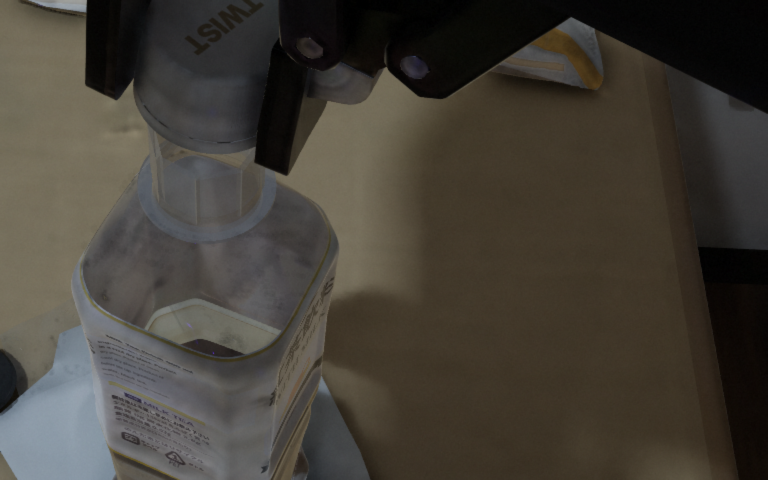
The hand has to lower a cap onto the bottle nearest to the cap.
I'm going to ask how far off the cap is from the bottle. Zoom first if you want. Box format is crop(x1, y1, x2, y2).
crop(0, 0, 310, 310)
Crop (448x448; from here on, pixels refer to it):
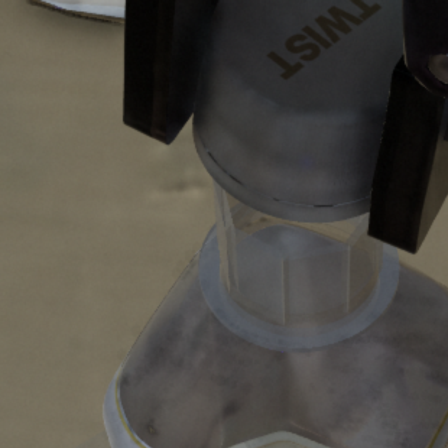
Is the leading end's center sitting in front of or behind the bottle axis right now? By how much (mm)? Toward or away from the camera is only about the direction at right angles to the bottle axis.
in front, 6 mm
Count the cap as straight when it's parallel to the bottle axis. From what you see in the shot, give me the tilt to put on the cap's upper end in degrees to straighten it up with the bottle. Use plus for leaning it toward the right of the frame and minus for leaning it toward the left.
-6°
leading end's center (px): x=306, y=132
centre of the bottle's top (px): x=299, y=191
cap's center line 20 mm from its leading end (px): x=320, y=40
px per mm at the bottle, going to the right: 6.5
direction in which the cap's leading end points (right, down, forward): [-0.21, 0.53, 0.82]
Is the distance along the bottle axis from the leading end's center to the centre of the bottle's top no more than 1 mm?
no
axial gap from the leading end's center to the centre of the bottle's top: 22 mm
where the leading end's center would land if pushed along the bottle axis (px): x=306, y=224
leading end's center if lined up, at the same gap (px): x=298, y=98
